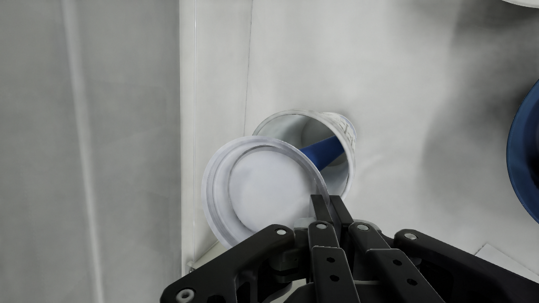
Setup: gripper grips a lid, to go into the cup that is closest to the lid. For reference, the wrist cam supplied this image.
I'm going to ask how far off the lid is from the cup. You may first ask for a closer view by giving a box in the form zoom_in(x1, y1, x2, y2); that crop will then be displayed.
zoom_in(180, 80, 390, 290)
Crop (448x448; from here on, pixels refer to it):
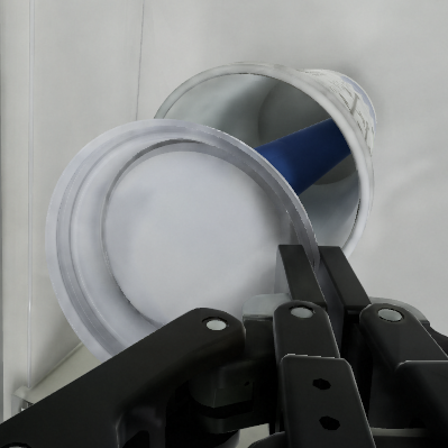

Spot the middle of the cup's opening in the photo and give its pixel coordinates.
x=245, y=183

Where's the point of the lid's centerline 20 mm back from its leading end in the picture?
x=171, y=267

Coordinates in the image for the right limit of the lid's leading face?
x=304, y=263

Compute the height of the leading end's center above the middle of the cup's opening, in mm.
32.9 mm

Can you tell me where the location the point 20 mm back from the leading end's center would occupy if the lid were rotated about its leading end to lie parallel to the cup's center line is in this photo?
x=167, y=269

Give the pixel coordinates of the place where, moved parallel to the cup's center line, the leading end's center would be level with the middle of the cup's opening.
x=231, y=213

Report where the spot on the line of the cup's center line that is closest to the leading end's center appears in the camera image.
x=210, y=211

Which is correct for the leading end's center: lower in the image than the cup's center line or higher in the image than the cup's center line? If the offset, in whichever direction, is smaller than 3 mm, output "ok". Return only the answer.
lower

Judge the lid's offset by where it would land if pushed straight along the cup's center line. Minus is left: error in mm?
-5.5 mm

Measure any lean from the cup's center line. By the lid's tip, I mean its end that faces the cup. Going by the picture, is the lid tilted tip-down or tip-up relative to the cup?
tip-down

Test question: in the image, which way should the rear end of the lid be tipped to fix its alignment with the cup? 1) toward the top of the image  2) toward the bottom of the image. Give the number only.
2

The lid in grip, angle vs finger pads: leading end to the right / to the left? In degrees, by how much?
right, 21 deg

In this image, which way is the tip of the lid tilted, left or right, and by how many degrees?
Left, 3 degrees

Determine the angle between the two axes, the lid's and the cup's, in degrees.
4 deg
